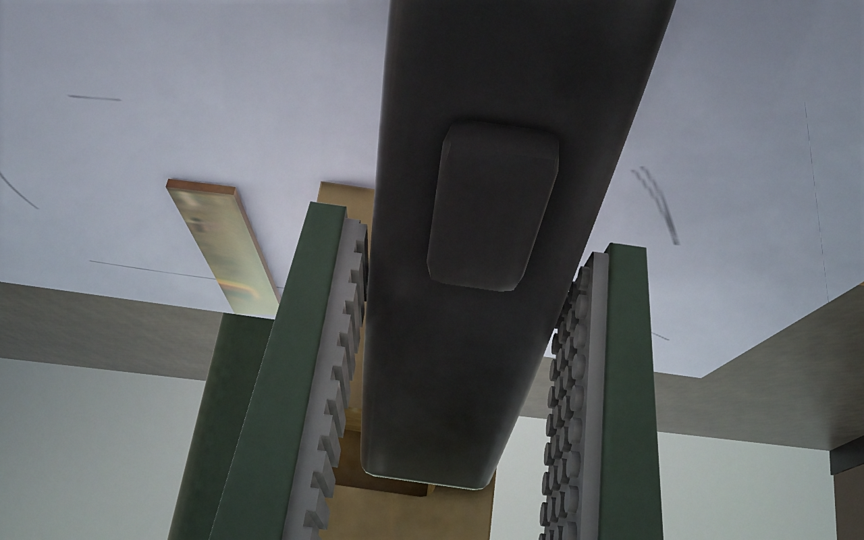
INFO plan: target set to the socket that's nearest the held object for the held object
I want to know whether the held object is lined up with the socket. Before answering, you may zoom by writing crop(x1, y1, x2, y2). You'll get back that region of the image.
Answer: crop(160, 100, 600, 540)
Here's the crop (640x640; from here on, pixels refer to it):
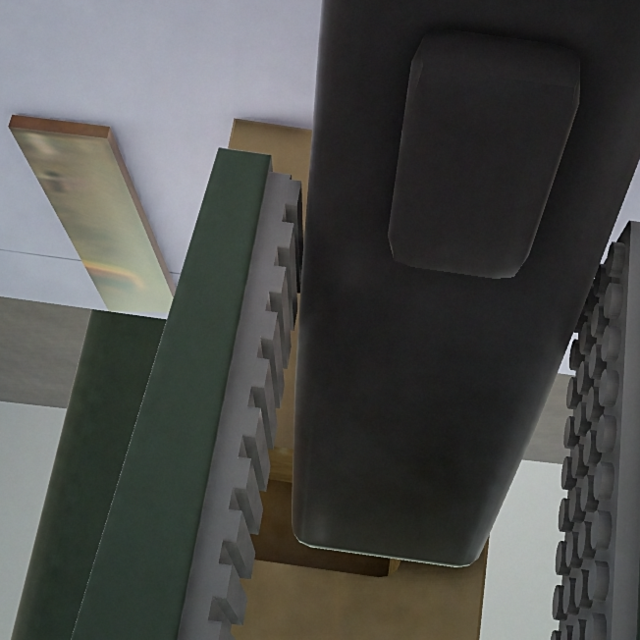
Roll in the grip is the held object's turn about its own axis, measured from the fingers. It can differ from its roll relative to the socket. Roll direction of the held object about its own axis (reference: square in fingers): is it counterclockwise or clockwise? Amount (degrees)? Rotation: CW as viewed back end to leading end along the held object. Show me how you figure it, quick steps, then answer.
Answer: Across its leading end, its midline runs from (299, 495) to (479, 520)
Square in the fingers, that would run from (299, 495) to (479, 520)
So it's rolled about 0°
Final answer: 0°
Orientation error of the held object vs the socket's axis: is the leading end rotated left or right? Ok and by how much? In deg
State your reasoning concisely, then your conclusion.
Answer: Leading end at (389, 507)
50 mm back along its center line: (421, 357)
If it were straight, that would be at (418, 443)
The difference has a component of 4.4 px right
At about 8.54 px/mm, that's 4.4 / 8.54 = 0.5 mm
Its back end leans asin(0.5 / 50) = 1° that way, so its leading end points left
Final answer: Left, 1°
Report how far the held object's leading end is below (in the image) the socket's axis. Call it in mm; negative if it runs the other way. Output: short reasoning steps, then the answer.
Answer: Leading end at (389, 507), socket at (312, 508)
Gap along the axis ≈ 2.5 mm
Pushed straight in, it lands at (388, 510)
Its miss has a component of 0.4 px toward the bottom of the picture
Scale that way ≈ 6.47 px/mm
Offset = 0.4 / 6.47 = 0.1 mm
Final answer: 0.1
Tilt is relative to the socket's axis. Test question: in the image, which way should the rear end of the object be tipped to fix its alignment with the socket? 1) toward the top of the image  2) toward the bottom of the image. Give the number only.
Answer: 2
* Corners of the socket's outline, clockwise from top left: (229, 439), (412, 466), (398, 580), (207, 553)
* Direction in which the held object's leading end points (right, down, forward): [-0.08, 0.55, 0.83]
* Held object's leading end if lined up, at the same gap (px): (312, 506)
